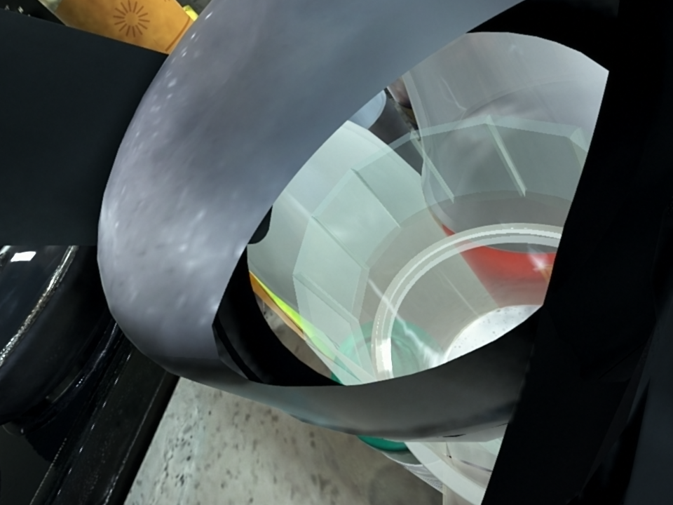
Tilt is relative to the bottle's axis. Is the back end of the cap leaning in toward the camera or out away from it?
toward

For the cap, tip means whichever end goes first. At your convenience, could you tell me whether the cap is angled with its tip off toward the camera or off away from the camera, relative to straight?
Away

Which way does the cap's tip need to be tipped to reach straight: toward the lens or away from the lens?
Toward the lens, by 5°.

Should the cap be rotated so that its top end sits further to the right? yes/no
yes
